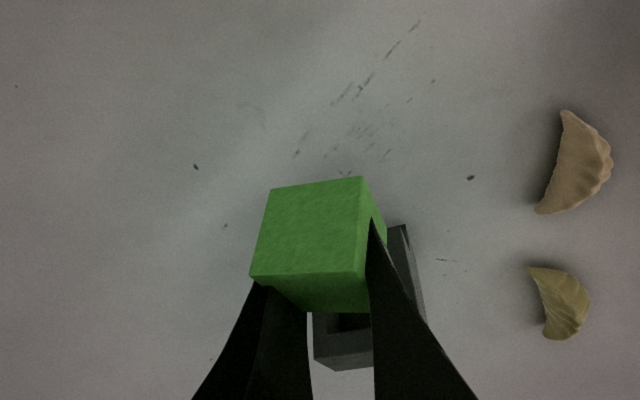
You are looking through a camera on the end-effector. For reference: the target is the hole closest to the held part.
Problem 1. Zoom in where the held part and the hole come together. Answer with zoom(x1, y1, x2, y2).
zoom(260, 150, 510, 400)
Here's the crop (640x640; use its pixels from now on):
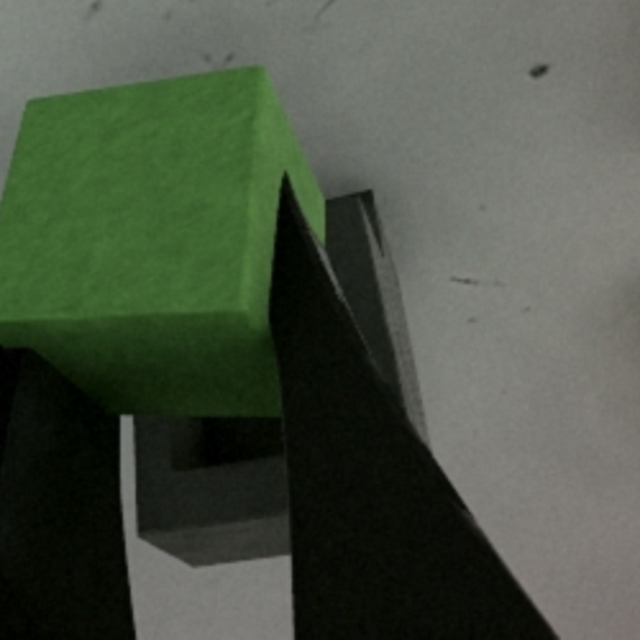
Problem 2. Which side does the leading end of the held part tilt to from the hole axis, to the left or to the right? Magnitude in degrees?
0°
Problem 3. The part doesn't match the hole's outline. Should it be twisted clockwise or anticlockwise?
anticlockwise
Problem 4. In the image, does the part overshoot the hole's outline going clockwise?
Yes.
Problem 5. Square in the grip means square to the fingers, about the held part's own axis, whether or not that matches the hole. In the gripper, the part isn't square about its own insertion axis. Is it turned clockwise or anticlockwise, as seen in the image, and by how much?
clockwise, 10°
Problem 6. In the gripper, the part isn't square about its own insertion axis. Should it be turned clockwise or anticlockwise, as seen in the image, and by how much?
anticlockwise, 10°
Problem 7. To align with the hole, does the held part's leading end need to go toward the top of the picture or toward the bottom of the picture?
Up
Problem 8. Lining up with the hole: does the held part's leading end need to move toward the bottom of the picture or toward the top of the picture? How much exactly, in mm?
5.0 mm up
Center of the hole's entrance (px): (255, 363)
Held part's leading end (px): (211, 306)
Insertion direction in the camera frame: [0.37, 0.55, 0.75]
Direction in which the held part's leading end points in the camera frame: [0.37, 0.57, 0.74]
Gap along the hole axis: 36.2 mm
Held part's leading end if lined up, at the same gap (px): (188, 279)
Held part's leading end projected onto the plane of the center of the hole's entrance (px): (275, 387)
